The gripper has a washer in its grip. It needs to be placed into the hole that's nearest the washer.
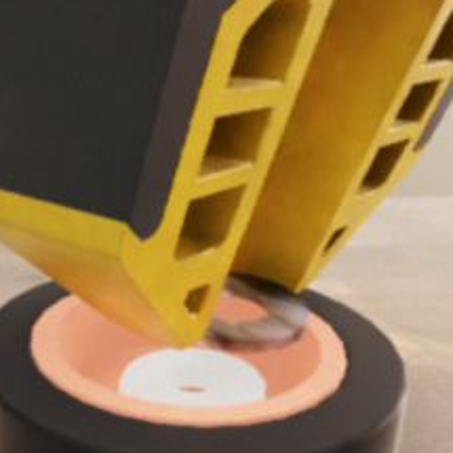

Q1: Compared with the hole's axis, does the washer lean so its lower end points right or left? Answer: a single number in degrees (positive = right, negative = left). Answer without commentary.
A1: -3

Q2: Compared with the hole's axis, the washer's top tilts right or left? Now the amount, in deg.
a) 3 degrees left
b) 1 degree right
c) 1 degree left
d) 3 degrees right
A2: d

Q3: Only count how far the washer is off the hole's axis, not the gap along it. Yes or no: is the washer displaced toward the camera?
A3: No

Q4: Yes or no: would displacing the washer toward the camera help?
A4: Yes

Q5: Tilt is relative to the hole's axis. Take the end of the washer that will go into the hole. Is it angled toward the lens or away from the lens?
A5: Away from the lens

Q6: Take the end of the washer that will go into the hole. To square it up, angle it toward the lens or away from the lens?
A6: Toward the lens

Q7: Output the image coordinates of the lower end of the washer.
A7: (230, 313)

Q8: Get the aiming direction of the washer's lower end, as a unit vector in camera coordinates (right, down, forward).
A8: [-0.07, 0.90, 0.43]

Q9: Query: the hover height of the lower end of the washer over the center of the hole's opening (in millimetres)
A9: 1.4 mm

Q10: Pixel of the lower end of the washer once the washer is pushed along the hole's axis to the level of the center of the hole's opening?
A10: (230, 320)

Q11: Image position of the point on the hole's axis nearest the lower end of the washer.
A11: (187, 327)
